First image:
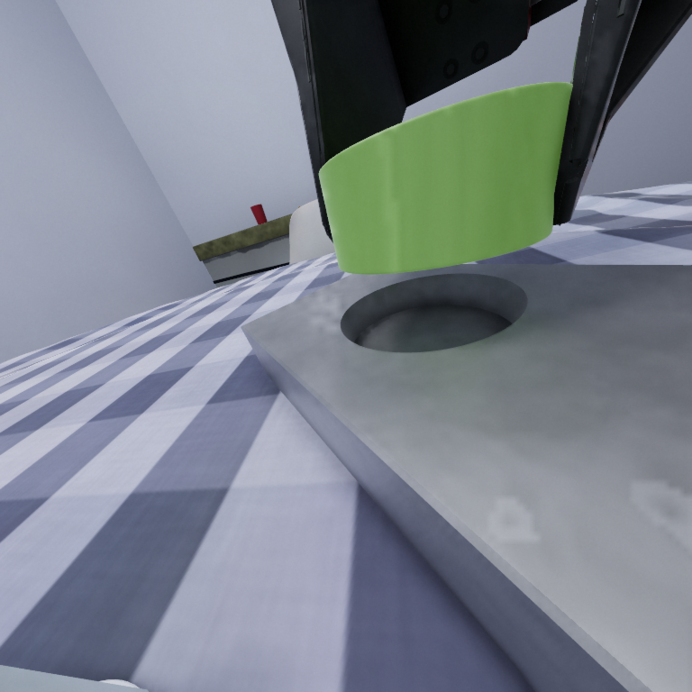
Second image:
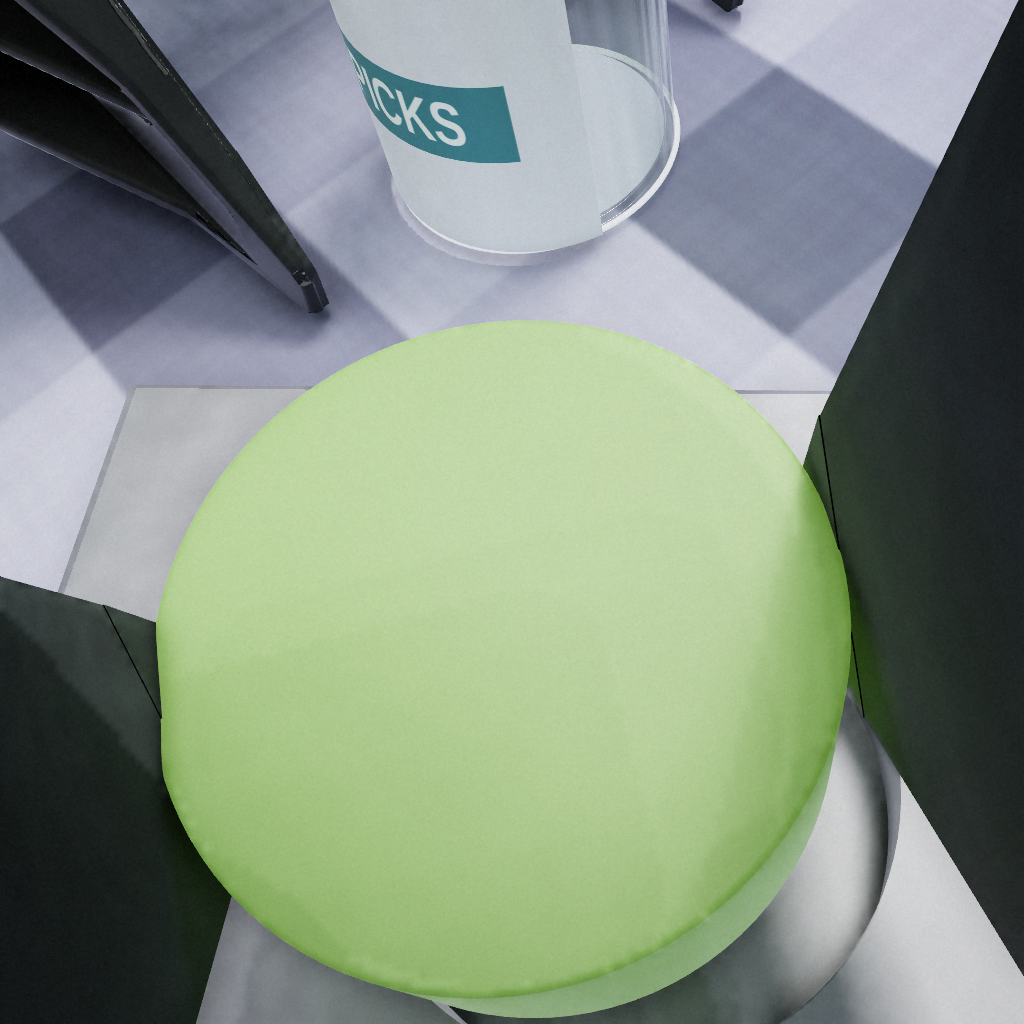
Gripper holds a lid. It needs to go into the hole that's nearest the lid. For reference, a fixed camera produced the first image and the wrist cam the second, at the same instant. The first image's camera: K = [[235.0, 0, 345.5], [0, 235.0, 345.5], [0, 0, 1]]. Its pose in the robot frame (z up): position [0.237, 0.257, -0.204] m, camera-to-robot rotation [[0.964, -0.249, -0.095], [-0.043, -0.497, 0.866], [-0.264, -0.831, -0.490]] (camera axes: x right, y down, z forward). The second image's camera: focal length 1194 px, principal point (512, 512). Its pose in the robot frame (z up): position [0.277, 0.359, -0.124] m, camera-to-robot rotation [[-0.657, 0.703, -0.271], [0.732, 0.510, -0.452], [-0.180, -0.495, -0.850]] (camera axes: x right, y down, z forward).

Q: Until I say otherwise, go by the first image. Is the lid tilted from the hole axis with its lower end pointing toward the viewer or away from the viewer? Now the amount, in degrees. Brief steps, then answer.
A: Lower end at (429, 247)
20 mm back along its center line: (425, 155)
If it were straight, that would be at (421, 155)
The difference has a component of 0.5 px away from the viewer
At about 0.46 px/mm, that's 0.5 / 0.46 = 1.1 mm
Its top leans asin(1.1 / 20) = 3° that way, so its lower end points toward the viewer
Answer: toward, 3°
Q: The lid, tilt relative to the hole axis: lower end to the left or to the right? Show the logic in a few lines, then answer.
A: Lower end at (429, 247)
20 mm back along its center line: (425, 155)
If it were straight, that would be at (421, 155)
The difference has a component of 4.3 px to the right
At about 4.91 px/mm, that's 4.3 / 4.91 = 0.9 mm
Its top leans asin(0.9 / 20) = 3° that way, so its lower end points to the left
Answer: left
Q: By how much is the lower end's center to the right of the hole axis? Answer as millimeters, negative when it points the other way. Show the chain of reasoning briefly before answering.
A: Lower end at (429, 247), hole at (421, 303)
Gap along the axis ≈ 16.9 mm
Pushed straight in, it lands at (434, 305)
Its miss has a component of 12.9 px to the right
Scale that way ≈ 3.44 px/mm
Offset = 12.9 / 3.44 = 3.8 mm
Answer: 3.8
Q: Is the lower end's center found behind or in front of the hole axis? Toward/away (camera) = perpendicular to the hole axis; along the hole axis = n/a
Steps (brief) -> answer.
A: The first image: lower end at (429, 247), hole at (421, 303)
The second image: lower end at (535, 704), hole at (611, 768)
Let g be the gap along the axis, d the offset away from the first image's camera, and s the offset to the right in the first image
s ≈ 3.8 mm
In the first image it looks 14.4 mm out along the axis: 0.92 g + 0.4 d - 0.01 s = 14.4
In the second image it looks 7.1 mm out along the axis: 0.32 g - 0.91 d - 0.24 s = 7.1
Solving: g = 16.9 mm, d = -2.9 mm
Answer: in front
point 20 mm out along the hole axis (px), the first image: (413, 237)
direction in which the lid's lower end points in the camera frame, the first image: [0.21, 0.86, 0.46]
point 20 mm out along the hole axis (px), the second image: (584, 692)
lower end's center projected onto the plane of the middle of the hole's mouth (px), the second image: (563, 766)
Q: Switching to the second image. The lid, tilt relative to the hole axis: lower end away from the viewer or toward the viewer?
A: away
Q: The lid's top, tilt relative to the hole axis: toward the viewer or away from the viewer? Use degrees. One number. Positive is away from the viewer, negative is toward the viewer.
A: -4
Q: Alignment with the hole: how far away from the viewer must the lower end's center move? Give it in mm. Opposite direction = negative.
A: -2.0
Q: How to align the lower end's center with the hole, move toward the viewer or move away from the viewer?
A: toward
